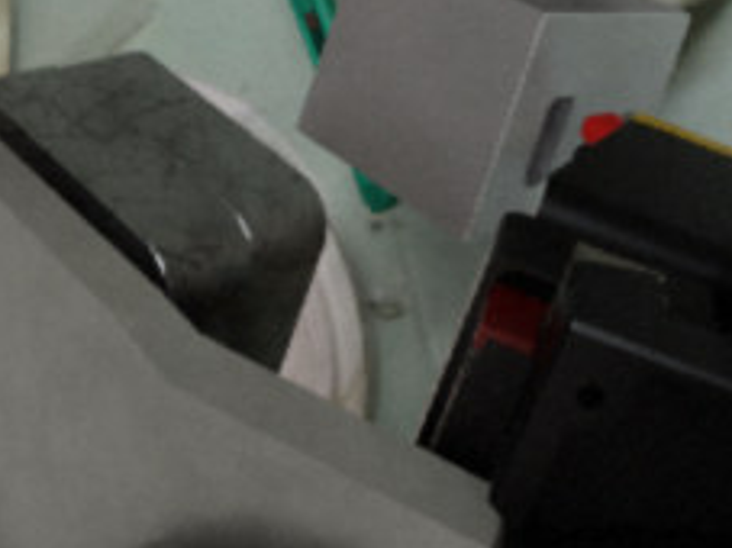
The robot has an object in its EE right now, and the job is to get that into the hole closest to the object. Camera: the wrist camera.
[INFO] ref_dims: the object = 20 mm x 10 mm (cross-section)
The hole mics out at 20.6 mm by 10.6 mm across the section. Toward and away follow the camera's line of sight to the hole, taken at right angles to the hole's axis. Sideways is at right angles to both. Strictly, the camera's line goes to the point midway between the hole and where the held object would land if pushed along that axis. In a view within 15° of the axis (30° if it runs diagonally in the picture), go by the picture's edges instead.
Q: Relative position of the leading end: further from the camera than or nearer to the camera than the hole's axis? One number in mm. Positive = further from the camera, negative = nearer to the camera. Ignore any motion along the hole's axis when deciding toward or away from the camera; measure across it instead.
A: 2
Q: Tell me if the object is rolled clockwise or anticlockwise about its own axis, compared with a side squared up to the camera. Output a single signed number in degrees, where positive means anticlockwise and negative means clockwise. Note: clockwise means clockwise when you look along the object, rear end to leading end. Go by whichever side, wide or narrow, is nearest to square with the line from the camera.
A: 32
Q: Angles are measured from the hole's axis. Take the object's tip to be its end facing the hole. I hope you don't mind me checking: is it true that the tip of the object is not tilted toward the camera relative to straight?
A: Yes
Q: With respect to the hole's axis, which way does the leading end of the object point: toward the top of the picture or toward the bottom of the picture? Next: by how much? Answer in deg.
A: 11 deg up
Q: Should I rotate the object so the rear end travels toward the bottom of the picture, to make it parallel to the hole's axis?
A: no
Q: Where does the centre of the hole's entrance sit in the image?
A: [548, 142]
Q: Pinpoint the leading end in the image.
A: [582, 148]
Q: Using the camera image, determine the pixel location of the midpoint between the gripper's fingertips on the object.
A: [658, 232]
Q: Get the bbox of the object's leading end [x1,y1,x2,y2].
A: [557, 109, 611, 186]
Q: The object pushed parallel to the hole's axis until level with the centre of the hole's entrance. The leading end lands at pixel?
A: [557, 134]
